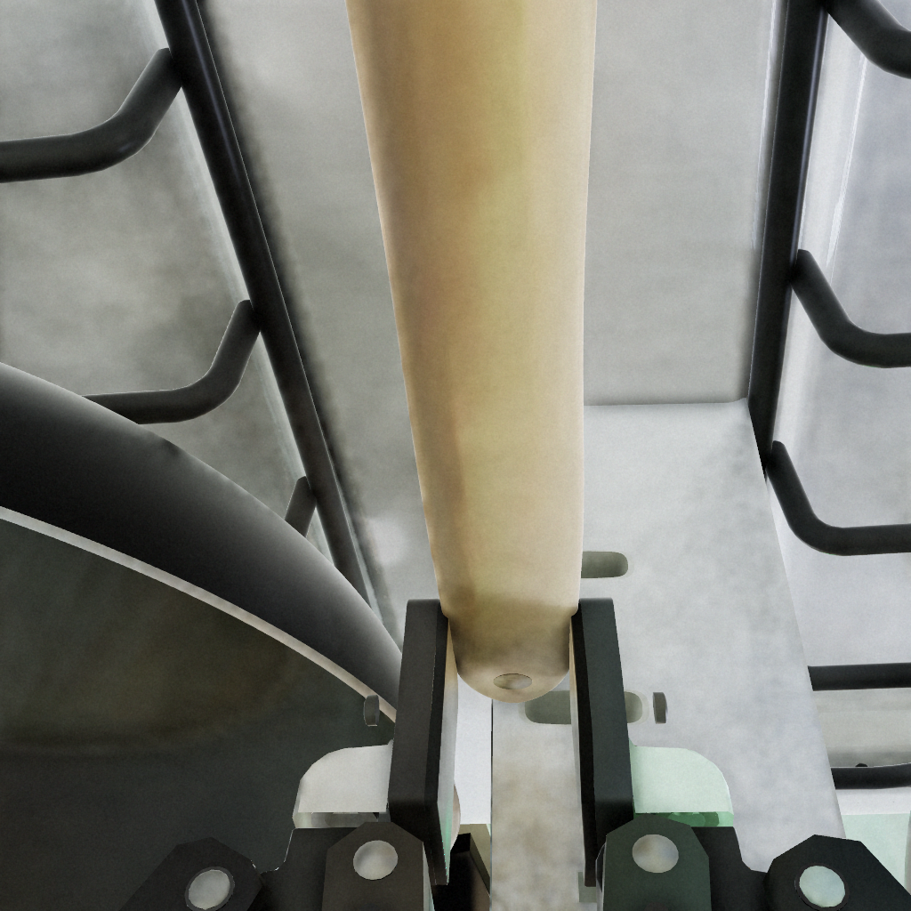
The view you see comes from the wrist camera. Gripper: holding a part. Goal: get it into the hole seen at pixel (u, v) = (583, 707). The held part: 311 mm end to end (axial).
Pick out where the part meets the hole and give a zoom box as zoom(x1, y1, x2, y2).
zoom(230, 420, 720, 910)
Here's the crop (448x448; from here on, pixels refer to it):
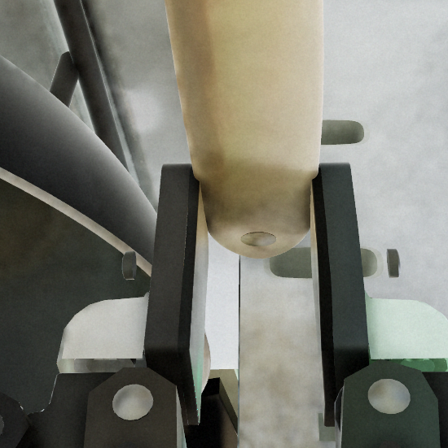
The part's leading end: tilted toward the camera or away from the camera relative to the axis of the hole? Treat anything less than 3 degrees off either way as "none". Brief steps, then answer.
If it were straight, the part would be seen about 31° from end-on
It's seen about 23° from end-on
Its tail end leans 31 - 23 = 8° toward the camera, so its leading end points away from the camera
=> away
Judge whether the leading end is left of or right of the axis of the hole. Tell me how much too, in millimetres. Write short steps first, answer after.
Leading end at x=259, y=245, hole at x=323, y=262
Gap along the axis ≈ 12.1 mm
Pushed straight in, it lands at x=261, y=277
Its miss has a component of 62.0 px left
Scale that way ≈ 5.06 px/mm
Offset = 62.0 / 5.06 = 12.3 mm
=> left, 12.3 mm
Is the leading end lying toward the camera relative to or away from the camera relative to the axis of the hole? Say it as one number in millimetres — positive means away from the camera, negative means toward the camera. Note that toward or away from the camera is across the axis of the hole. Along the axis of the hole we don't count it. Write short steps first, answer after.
Leading end at x=259, y=245, hole at x=323, y=262
Gap along the axis ≈ 12.1 mm
Pushed straight in, it lands at x=261, y=277
Its miss has a component of 16.6 px toward the camera
Scale that way ≈ 4.48 px/mm
Offset = 16.6 / 4.48 = 3.7 mm
=> -3.7
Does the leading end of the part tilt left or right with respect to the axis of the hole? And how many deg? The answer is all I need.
right, 1 degree
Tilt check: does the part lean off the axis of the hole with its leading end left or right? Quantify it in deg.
right, 1 degree
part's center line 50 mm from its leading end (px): x=248, y=111
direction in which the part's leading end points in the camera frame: [0.08, 0.57, 0.82]
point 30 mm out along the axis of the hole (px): x=327, y=175
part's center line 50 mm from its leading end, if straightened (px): x=253, y=70
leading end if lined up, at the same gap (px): x=324, y=229
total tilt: 9 degrees
